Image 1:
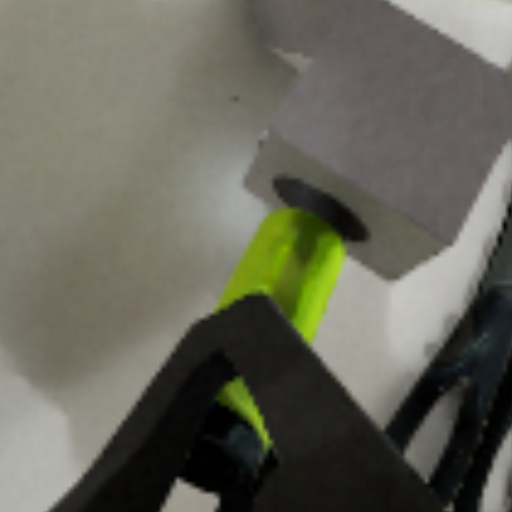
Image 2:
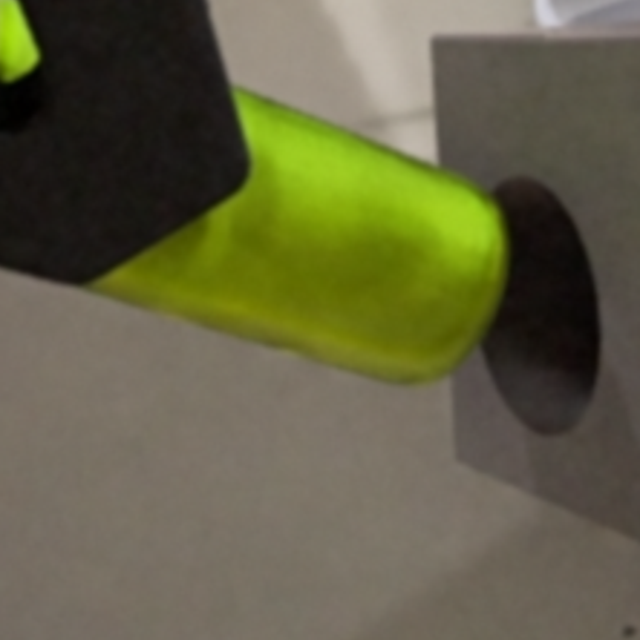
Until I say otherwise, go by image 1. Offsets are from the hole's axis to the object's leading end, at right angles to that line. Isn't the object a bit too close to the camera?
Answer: Yes

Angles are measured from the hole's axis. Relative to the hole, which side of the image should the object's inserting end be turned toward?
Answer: Right

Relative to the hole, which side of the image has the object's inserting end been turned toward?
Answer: Left

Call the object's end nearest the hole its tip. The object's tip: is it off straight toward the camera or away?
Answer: Away, by 25°.
